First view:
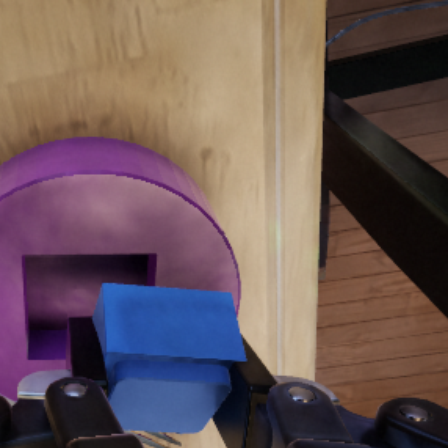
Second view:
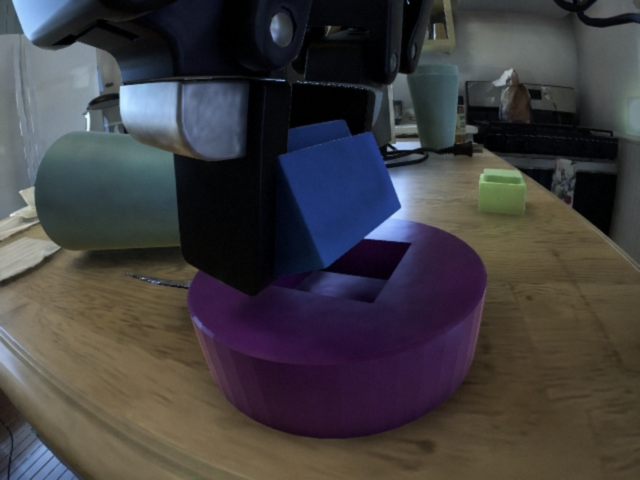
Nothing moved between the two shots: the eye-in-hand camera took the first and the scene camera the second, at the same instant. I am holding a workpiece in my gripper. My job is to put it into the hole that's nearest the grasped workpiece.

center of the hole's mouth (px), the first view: x=88, y=309
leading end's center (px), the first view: x=152, y=323
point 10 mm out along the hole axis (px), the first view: x=90, y=331
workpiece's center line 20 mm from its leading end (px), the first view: x=160, y=393
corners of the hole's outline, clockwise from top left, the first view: x=21, y=255, x=157, y=252, x=149, y=359, x=27, y=360
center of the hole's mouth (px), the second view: x=334, y=260
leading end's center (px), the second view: x=313, y=246
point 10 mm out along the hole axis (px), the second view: x=331, y=227
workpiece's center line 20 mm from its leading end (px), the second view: x=278, y=164
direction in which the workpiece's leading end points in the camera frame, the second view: [0.39, 0.91, 0.17]
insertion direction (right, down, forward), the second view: [0.10, 0.93, 0.35]
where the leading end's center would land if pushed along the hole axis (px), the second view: x=318, y=289
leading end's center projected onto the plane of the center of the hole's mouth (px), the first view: x=146, y=299

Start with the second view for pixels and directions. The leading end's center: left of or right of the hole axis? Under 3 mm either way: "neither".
left

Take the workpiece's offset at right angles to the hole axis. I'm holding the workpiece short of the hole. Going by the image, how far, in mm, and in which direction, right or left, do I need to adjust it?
5 mm, right

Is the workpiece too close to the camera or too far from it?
Too close

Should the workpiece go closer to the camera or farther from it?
Farther

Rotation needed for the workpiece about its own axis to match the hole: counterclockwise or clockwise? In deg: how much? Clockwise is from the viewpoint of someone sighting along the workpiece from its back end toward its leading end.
counterclockwise, 7.8 degrees

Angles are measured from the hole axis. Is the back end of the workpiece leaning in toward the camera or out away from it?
away

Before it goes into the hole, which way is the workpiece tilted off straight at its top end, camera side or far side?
Far side

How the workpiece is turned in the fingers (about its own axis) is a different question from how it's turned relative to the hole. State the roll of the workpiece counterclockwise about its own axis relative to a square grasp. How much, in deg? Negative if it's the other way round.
-5.3

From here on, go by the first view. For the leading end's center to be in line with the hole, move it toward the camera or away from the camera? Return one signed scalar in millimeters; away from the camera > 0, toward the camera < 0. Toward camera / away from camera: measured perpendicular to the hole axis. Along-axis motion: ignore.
1

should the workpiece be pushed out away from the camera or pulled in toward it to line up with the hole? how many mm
pushed out away from the camera, 1 mm
